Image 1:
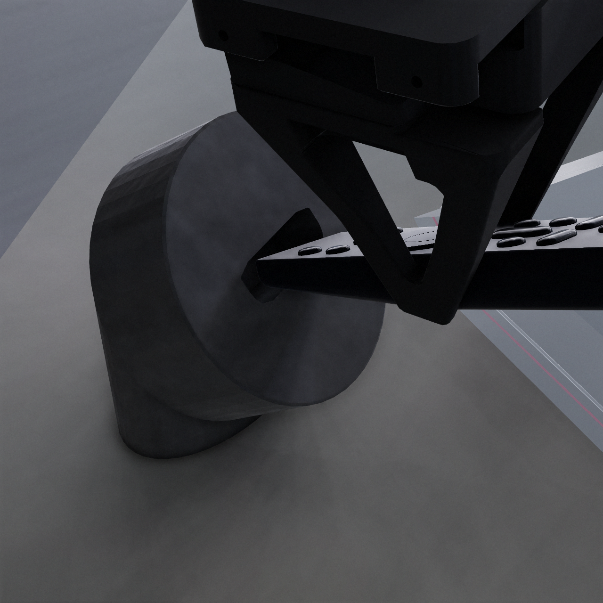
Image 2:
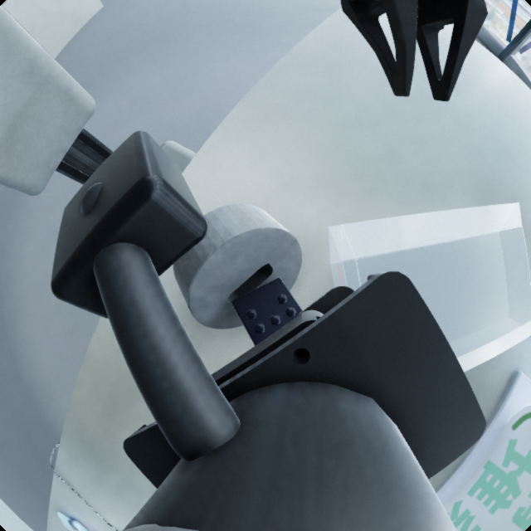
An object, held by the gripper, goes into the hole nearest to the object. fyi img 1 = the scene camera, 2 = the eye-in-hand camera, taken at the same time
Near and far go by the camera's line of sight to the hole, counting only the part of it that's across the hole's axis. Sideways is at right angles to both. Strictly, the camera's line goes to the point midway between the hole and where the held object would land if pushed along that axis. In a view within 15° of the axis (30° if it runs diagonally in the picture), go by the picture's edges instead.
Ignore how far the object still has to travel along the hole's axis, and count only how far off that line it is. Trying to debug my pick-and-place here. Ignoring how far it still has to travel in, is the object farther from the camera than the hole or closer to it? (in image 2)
Farther
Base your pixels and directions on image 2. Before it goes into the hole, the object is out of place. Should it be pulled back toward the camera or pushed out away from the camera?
Pulled back
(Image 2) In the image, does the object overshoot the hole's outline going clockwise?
Yes.
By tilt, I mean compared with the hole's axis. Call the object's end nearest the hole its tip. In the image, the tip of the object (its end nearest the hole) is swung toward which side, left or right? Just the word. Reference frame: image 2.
right
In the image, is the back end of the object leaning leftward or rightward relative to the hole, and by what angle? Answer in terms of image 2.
Leftward, 5.6°
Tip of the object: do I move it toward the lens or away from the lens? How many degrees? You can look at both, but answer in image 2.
Away from the lens, 10.3°
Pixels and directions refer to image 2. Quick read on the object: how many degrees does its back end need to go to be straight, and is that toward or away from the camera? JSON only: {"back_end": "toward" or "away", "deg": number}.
{"back_end": "toward", "deg": 10.3}
